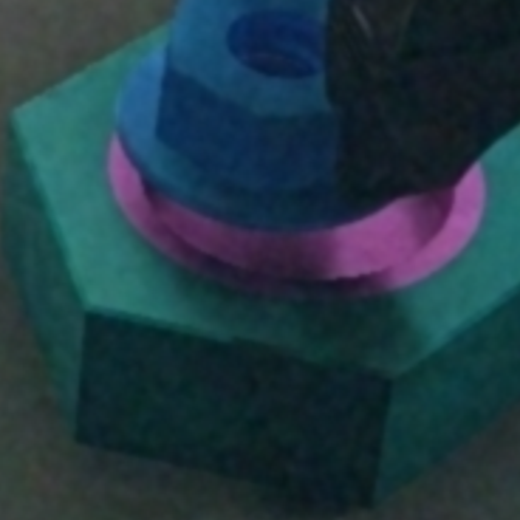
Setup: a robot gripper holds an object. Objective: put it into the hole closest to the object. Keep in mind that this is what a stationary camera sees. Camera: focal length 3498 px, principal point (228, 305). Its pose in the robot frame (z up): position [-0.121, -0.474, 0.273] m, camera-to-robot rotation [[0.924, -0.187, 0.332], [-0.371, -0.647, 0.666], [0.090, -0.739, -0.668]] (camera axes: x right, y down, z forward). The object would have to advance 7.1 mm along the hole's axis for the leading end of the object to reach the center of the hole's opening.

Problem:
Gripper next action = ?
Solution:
Move the object 3.7 mm right and 2.8 mm to the far side. Then push it straight in.
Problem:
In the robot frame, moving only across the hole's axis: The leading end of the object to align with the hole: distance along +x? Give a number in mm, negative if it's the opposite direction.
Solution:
+4.5
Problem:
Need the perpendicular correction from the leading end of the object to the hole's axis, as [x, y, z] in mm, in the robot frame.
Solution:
[4.5, 0.8, 0.0]
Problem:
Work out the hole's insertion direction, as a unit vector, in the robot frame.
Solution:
[0.00, 0.00, -1.00]
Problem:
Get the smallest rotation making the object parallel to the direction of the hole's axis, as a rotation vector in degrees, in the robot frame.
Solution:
[0, -1, 0]
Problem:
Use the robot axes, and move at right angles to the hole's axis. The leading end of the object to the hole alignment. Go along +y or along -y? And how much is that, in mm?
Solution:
+y, 0.8 mm
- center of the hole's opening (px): (297, 173)
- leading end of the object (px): (269, 135)
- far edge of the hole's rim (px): (309, 75)
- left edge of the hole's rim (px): (139, 152)
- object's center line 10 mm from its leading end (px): (279, 64)
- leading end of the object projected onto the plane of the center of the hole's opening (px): (262, 184)
